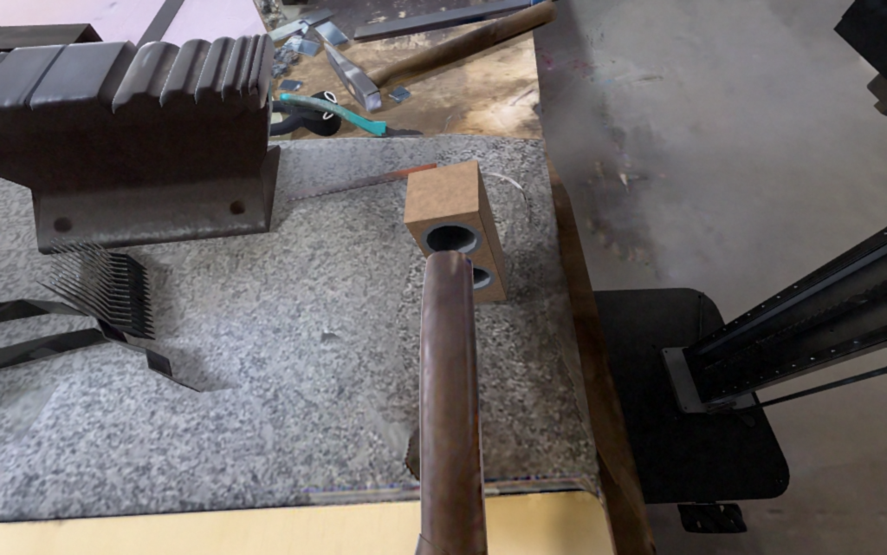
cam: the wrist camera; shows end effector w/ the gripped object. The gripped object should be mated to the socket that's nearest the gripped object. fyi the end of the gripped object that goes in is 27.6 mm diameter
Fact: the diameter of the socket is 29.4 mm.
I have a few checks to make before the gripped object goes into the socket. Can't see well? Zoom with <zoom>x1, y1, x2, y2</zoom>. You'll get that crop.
<zoom>320, 170, 650, 500</zoom>
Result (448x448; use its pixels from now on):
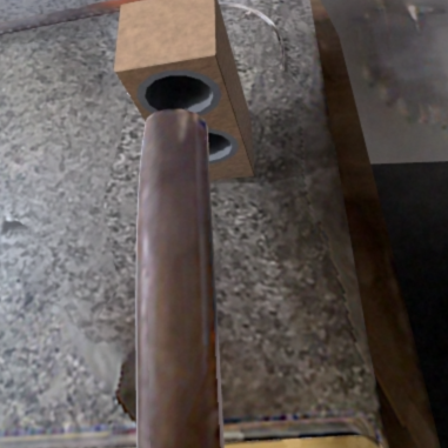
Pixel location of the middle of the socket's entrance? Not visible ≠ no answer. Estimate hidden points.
(178, 96)
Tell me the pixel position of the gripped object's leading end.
(175, 125)
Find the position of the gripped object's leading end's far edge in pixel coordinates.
(175, 141)
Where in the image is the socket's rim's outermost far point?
(178, 115)
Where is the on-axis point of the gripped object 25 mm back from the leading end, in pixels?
(175, 179)
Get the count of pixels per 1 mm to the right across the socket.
2.3
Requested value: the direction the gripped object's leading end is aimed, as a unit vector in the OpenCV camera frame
[0.02, -0.87, 0.50]
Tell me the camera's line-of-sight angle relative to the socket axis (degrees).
54
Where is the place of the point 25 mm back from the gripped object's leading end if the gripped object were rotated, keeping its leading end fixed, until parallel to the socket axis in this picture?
(174, 179)
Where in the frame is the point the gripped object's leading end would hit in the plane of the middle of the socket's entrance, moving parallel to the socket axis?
(176, 94)
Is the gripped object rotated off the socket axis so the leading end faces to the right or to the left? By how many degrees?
1° left
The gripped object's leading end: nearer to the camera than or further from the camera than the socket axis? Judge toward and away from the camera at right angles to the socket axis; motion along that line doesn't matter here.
nearer
